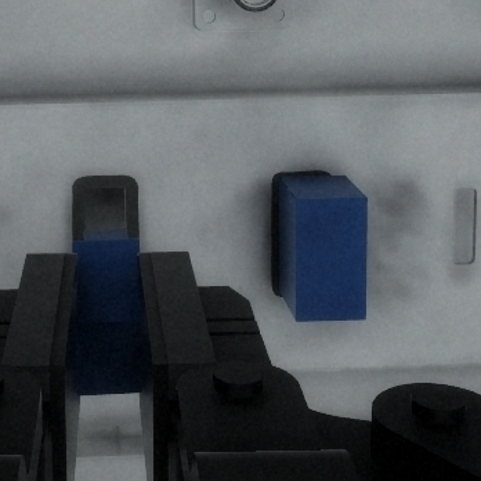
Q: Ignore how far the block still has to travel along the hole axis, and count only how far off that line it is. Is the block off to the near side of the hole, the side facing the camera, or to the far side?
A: near
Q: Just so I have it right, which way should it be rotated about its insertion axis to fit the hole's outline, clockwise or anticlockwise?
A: Clockwise
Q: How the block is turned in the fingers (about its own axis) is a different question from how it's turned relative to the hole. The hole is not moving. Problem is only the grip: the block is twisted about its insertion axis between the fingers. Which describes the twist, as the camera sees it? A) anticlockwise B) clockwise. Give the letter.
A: A
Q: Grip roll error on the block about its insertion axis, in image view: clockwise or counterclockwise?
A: counterclockwise
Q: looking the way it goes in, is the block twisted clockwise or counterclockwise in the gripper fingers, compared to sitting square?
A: counterclockwise
